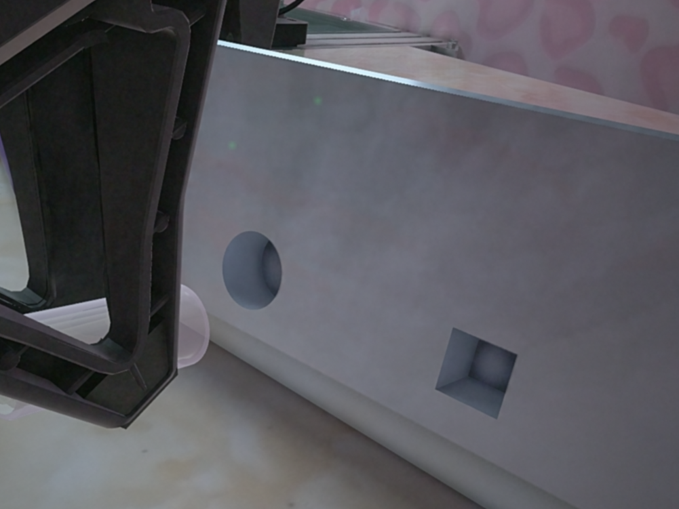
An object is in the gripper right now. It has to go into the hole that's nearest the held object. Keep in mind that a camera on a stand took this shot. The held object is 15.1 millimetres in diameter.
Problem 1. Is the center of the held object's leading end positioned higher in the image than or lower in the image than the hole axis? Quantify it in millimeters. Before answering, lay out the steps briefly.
Leading end at (180, 324), hole at (251, 270)
Gap along the axis ≈ 25.3 mm
Pushed straight in, it lands at (269, 309)
Its miss has a component of 41.0 px down in the image
Scale that way ≈ 4.76 px/mm
Offset = 41.0 / 4.76 = 8.6 mm
Final answer: Lower, 8.6 mm
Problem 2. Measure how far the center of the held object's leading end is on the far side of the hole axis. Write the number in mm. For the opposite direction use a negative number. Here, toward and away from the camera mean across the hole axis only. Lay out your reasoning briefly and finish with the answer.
Leading end at (180, 324), hole at (251, 270)
Gap along the axis ≈ 25.3 mm
Pushed straight in, it lands at (269, 309)
Its miss has a component of 13.4 px toward the camera
Scale that way ≈ 3.59 px/mm
Offset = 13.4 / 3.59 = 3.7 mm
Final answer: -3.7
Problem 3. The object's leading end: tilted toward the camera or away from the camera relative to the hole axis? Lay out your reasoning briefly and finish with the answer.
Leading end at (180, 324)
10 mm back along its center line: (137, 335)
If it were straight, that would be at (138, 331)
The difference has a component of 1.3 px away from the camera
At about 3.75 px/mm, that's 1.3 / 3.75 = 0.3 mm
Its rear end leans asin(0.3 / 10) = 2° that way, so its leading end points toward the camera
Final answer: Toward
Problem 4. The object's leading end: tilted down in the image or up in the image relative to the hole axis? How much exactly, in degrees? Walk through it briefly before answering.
Leading end at (180, 324)
10 mm back along its center line: (137, 335)
If it were straight, that would be at (138, 331)
The difference has a component of 3.9 px down in the image
At about 5.82 px/mm, that's 3.9 / 5.82 = 0.7 mm
Its rear end leans asin(0.7 / 10) = 4° that way, so its leading end points up in the image
Final answer: Up, 4°
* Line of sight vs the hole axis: 41°
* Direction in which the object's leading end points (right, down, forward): [0.66, -0.11, 0.74]
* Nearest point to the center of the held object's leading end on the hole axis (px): (161, 279)
